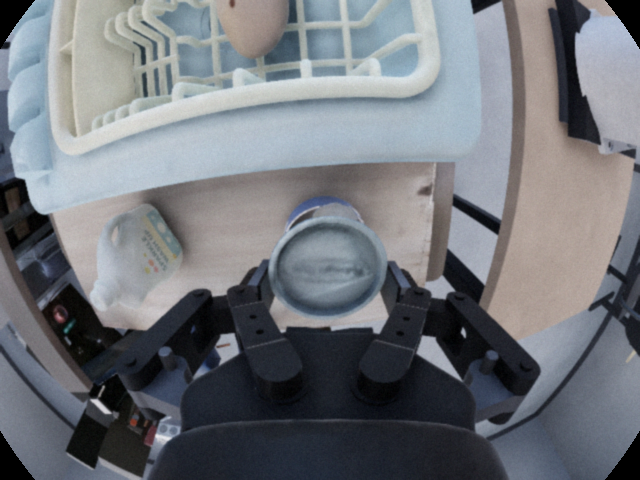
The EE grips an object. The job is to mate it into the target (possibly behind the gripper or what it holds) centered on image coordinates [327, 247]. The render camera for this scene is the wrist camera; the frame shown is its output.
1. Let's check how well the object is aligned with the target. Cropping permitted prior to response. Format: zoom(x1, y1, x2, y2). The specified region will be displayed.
zoom(210, 140, 390, 320)
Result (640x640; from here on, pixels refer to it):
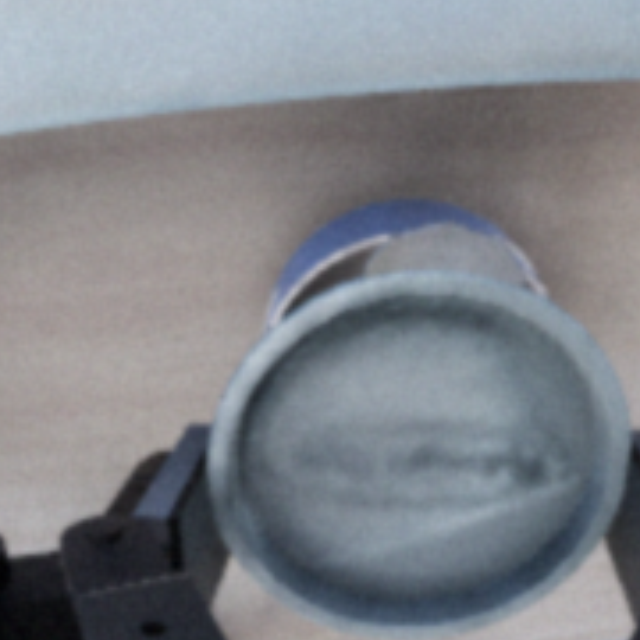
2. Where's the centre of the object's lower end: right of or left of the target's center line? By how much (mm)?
Left, 1.9 mm
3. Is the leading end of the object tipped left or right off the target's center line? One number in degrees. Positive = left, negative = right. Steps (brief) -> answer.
Leading end at (418, 451)
10 mm back along its center line: (425, 484)
If it were straight, that would be at (424, 485)
The difference has a component of 1.5 px right
At about 6.67 px/mm, that's 1.5 / 6.67 = 0.2 mm
Its back end leans asin(0.2 / 10) = 1° that way, so its leading end points left
Answer: 1
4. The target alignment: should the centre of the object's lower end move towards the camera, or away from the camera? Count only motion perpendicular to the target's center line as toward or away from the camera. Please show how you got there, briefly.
Leading end at (418, 451), target at (416, 383)
Gap along the axis ≈ 34.3 mm
Pushed straight in, it lands at (402, 360)
Its miss has a component of 25.1 px towards the camera
Scale that way ≈ 4.62 px/mm
Offset = 25.1 / 4.62 = 5.4 mm
Answer: Away
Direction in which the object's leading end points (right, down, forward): [-0.08, -0.40, 0.91]
